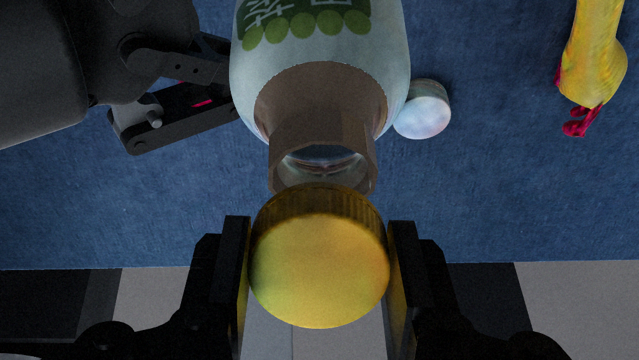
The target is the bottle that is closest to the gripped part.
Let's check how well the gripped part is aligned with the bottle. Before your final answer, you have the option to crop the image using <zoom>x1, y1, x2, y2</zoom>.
<zoom>160, 70, 420, 330</zoom>
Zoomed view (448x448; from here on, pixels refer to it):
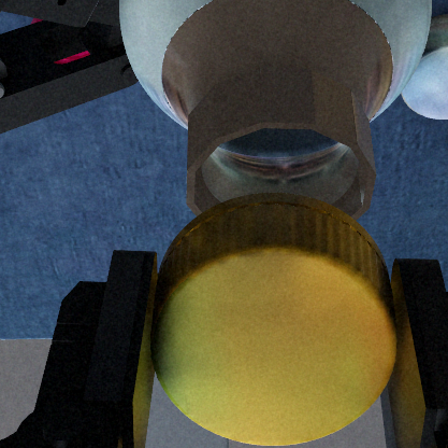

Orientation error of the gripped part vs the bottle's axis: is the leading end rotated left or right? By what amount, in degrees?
1.0° right

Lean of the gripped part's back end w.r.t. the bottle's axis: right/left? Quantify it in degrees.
1.0° left

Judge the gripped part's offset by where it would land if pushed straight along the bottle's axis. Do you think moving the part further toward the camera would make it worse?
No

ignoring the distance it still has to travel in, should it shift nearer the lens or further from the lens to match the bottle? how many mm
nearer the lens, 5.6 mm

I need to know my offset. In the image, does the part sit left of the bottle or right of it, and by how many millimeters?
Left of it, 2.2 mm

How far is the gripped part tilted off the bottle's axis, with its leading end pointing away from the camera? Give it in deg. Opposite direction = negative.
19.7

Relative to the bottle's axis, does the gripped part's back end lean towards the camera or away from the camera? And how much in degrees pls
19.7° towards
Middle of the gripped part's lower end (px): x=273, y=293
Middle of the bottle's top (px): x=280, y=189
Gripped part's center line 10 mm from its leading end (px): x=273, y=328
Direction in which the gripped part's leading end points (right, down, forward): [-0.01, -0.47, 0.88]
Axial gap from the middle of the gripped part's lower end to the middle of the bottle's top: 18.2 mm
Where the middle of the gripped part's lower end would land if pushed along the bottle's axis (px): x=269, y=211
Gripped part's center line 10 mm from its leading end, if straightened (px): x=275, y=343
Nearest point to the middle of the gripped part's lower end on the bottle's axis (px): x=285, y=272
